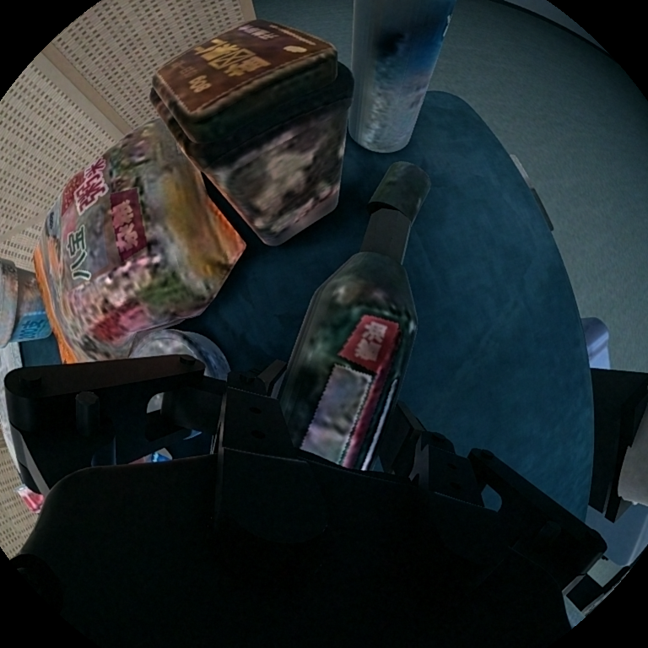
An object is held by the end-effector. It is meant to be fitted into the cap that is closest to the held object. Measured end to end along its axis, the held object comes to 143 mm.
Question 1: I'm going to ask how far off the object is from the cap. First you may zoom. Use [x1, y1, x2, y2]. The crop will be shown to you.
[280, 140, 500, 360]
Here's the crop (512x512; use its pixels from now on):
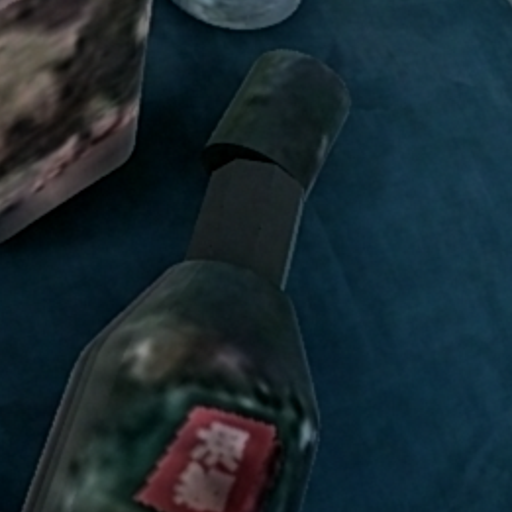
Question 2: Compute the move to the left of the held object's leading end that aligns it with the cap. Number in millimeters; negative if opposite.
2.5
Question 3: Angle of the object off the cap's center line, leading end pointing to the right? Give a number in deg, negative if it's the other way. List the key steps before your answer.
Leading end at (258, 190)
50 mm back along its center line: (200, 388)
If it were straight, that would be at (155, 379)
The difference has a component of 41.9 px to the right
At about 4.92 px/mm, that's 41.9 / 4.92 = 8.5 mm
Its tail end leans asin(8.5 / 50) = 10° that way, so its leading end points to the left
So: -10
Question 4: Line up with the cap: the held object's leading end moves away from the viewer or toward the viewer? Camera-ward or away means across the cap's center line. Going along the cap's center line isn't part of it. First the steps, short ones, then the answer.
Leading end at (258, 190), cap at (251, 179)
Gap along the axis ≈ 5.3 mm
Pushed straight in, it lands at (267, 172)
Its miss has a component of 13.7 px toward the viewer
Scale that way ≈ 1.97 px/mm
Offset = 13.7 / 1.97 = 7.0 mm
So: Away
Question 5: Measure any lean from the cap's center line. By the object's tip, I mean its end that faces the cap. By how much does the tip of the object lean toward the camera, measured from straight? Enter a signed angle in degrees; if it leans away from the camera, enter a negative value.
-10°
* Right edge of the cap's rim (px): (295, 204)
